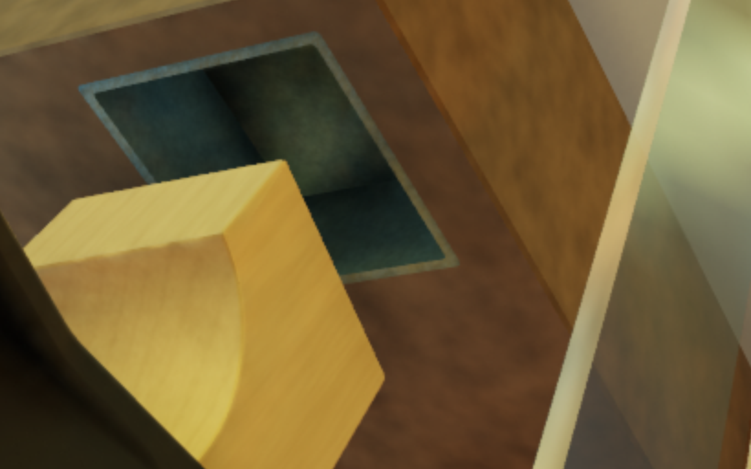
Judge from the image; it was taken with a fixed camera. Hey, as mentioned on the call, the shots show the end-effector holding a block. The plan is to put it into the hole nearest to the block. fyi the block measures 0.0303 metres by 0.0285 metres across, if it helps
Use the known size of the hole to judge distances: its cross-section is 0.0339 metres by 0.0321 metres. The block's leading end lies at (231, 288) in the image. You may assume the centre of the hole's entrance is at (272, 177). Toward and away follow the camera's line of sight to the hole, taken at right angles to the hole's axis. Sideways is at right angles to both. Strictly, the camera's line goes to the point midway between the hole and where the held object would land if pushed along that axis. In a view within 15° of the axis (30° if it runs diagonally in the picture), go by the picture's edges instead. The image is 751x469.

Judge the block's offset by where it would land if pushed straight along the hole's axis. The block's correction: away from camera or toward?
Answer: Toward the camera.
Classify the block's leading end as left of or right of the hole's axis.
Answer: Right
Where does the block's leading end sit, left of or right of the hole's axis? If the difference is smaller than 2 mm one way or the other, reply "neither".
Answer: Right
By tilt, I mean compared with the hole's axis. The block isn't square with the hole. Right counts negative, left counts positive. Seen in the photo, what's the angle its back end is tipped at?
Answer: 6°
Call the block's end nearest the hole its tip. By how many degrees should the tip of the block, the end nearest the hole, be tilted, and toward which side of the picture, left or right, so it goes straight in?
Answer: 6° to the left
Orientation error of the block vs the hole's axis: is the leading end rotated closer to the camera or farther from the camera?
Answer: Farther
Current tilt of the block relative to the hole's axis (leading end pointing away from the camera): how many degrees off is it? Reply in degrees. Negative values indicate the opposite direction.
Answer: 9
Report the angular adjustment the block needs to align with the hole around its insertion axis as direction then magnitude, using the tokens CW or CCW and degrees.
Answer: CCW 2
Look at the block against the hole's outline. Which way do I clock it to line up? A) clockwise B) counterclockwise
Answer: B
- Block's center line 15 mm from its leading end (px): (168, 368)
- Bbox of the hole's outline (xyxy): [91, 43, 446, 292]
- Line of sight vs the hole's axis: 49°
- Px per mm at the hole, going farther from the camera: 5.5
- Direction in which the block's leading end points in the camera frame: [0.19, -0.45, 0.88]
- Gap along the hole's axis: 14.6 mm
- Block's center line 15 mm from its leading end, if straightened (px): (174, 388)
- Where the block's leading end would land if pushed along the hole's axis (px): (281, 203)
